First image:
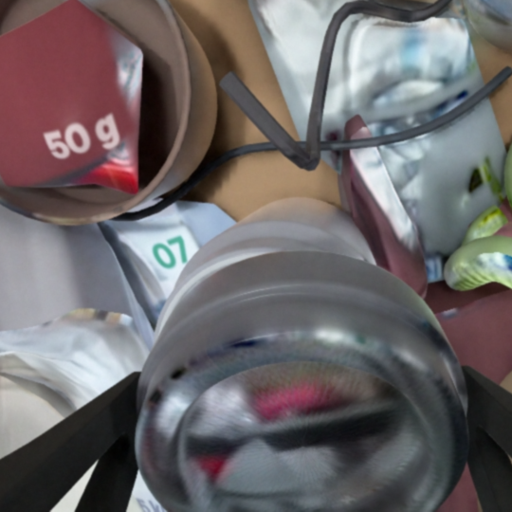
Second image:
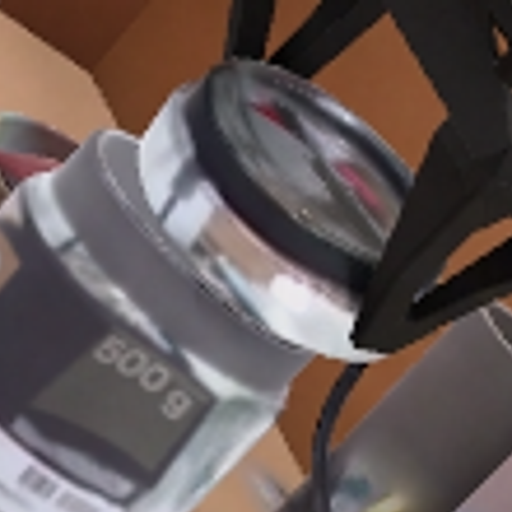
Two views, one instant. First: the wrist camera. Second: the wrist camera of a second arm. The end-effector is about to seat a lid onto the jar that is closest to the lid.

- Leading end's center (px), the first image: (302, 376)
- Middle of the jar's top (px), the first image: (268, 364)
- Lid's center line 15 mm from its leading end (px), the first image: (302, 419)
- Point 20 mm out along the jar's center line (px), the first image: (255, 401)
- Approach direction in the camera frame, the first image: [0.08, -0.20, 0.98]
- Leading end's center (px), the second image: (277, 243)
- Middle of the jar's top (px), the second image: (213, 240)
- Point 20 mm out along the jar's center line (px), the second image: (261, 188)
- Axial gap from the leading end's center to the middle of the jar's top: 13.4 mm
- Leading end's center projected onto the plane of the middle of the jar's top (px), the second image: (245, 277)
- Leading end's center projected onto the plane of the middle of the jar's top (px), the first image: (305, 354)
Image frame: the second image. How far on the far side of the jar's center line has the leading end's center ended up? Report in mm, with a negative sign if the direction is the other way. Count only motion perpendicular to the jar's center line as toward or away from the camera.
-5.3
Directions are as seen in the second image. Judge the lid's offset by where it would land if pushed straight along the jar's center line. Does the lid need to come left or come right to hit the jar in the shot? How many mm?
Left, 12.4 mm
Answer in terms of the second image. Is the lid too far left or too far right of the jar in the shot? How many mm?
Right, 12.4 mm
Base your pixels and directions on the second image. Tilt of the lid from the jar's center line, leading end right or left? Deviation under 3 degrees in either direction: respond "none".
Right
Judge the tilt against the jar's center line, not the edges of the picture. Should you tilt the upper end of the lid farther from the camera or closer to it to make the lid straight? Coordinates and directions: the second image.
farther
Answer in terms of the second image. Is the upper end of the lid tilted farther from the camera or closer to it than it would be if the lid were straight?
closer
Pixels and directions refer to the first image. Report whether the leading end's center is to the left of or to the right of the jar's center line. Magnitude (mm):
11.4 mm right
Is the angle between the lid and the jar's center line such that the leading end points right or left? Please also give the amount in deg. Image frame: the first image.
7.8 degrees left
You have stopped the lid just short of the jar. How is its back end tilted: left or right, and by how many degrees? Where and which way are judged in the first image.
Right, 7.8°
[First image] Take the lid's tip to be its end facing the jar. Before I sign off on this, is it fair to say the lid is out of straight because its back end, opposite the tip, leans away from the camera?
Yes
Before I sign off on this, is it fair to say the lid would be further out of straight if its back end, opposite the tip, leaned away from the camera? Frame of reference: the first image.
Yes
